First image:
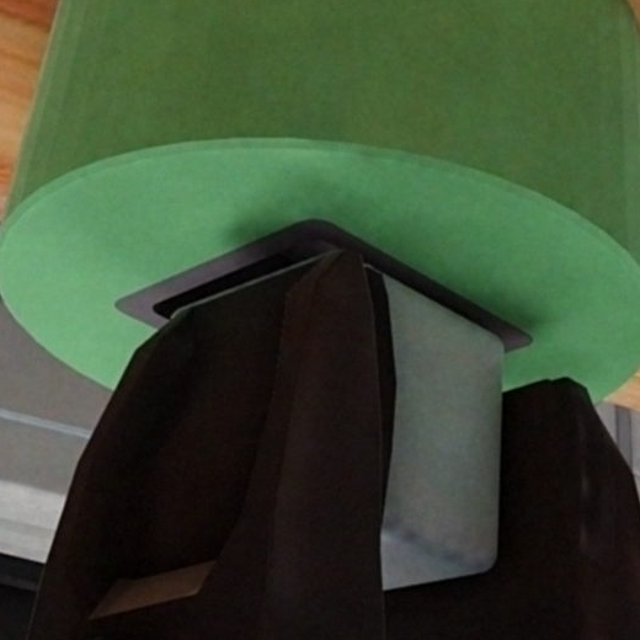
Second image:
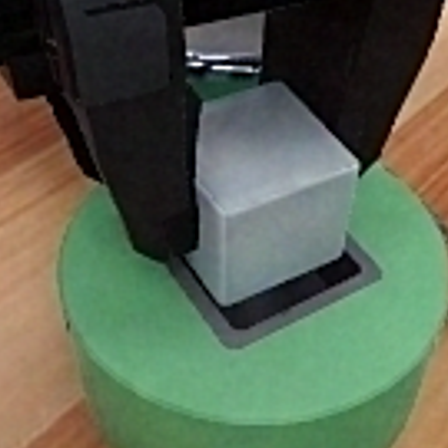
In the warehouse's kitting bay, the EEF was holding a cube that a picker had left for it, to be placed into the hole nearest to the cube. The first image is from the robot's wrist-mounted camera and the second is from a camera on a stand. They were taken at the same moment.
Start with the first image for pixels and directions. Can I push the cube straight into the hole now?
No. Shift the cube 2 mm left and 3 mm away from the camera. Then slide it straight in.
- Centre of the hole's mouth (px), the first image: [321, 323]
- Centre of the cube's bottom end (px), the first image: [337, 320]
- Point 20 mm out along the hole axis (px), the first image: [301, 516]
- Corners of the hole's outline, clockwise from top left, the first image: [144, 308], [318, 236], [500, 338], [323, 394]
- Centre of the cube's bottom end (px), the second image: [249, 237]
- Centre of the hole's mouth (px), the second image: [262, 251]
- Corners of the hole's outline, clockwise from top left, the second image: [159, 231], [285, 182], [365, 271], [236, 334]
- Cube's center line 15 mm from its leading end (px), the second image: [253, 176]
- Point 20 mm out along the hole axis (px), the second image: [267, 168]
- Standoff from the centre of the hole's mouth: 1 mm
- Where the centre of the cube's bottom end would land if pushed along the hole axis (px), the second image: [249, 241]
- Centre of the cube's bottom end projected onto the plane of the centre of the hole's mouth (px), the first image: [337, 311]
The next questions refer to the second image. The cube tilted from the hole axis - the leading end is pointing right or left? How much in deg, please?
Left, 1.2°
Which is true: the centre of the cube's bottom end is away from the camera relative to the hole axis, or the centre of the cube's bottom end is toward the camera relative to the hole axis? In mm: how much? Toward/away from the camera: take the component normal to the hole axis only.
Away, 2 mm
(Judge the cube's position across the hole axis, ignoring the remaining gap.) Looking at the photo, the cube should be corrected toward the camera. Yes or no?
Yes
